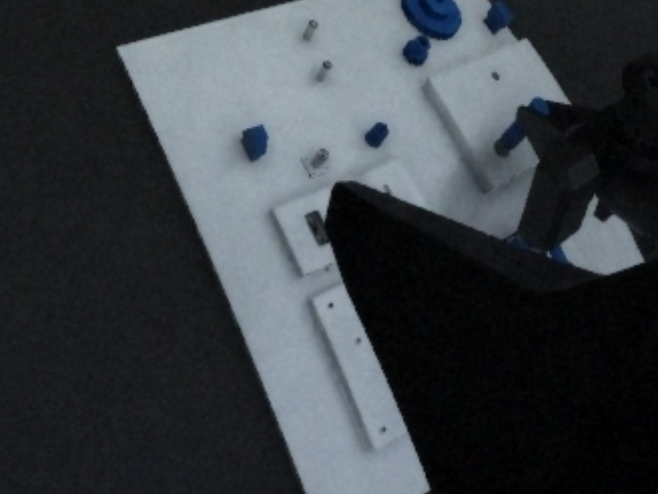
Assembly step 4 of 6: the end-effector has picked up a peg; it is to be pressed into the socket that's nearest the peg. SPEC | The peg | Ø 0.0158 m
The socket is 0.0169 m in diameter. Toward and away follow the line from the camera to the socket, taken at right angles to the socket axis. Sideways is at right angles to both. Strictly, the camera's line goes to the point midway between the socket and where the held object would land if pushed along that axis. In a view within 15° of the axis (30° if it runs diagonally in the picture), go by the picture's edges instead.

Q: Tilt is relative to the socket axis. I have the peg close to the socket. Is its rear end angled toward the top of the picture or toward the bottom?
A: Top

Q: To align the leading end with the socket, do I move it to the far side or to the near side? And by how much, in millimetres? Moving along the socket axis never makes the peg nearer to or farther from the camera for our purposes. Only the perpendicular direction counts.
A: Unclear from this view: probably between 0.0 mm and 11.0 mm to the far side. I'd look again from closer, or from another side.

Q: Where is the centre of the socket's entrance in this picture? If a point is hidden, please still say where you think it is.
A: (502, 148)

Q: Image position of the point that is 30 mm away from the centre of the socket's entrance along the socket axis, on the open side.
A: (522, 129)

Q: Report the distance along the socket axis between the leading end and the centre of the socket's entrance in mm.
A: 12.3 mm

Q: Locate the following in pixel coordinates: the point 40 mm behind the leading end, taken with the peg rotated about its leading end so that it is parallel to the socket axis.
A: (536, 115)

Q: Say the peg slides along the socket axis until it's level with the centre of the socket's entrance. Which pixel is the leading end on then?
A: (499, 149)
